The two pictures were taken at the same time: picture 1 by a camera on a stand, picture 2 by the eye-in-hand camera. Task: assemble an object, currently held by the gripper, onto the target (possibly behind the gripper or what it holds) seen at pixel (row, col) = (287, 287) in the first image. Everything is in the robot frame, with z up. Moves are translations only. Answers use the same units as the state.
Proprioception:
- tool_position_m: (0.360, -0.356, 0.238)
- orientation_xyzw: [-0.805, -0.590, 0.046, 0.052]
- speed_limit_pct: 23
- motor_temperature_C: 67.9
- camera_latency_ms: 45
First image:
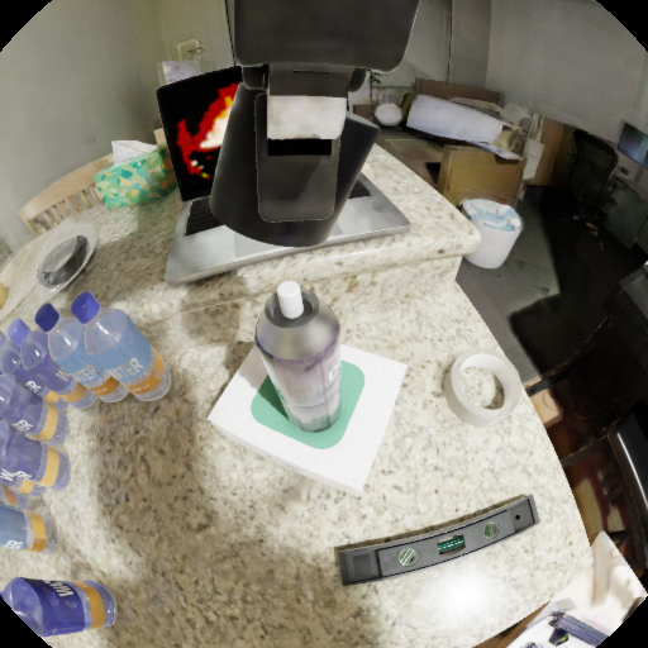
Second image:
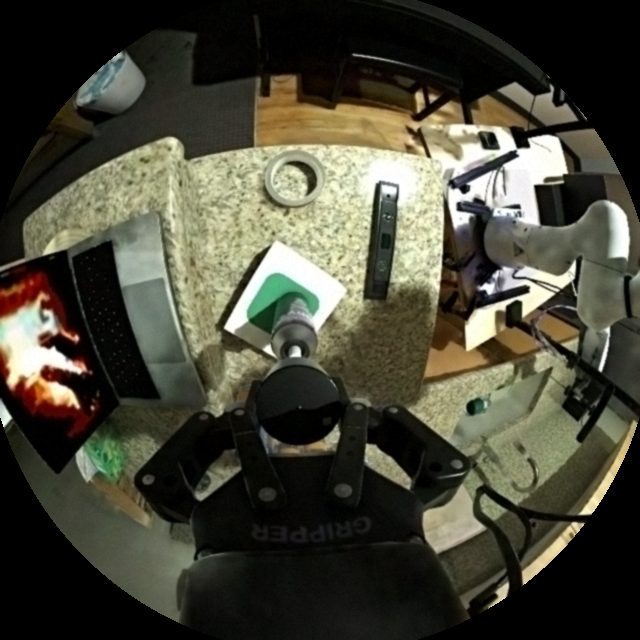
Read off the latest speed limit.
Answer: 23%
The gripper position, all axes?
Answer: (0.360, -0.356, 0.238)
